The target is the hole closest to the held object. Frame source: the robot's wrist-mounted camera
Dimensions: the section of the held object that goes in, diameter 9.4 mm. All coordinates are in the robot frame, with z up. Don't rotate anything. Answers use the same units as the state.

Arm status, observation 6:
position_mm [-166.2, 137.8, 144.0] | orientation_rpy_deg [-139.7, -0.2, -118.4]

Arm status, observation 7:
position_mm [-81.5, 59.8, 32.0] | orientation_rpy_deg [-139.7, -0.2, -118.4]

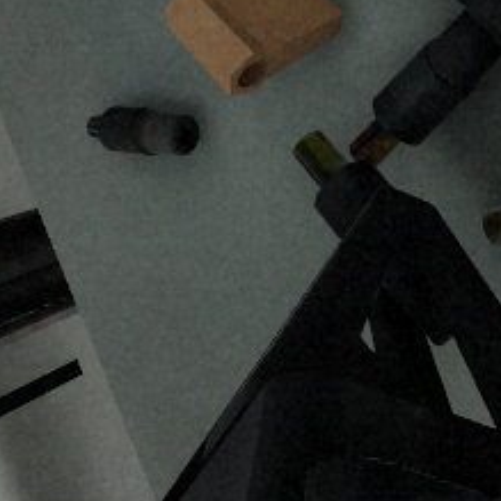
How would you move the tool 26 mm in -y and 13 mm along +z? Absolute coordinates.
[-81.5, 33.8, 45.0]
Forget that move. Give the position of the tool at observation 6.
[-166.2, 137.8, 144.0]
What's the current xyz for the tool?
[-81.5, 59.8, 32.0]
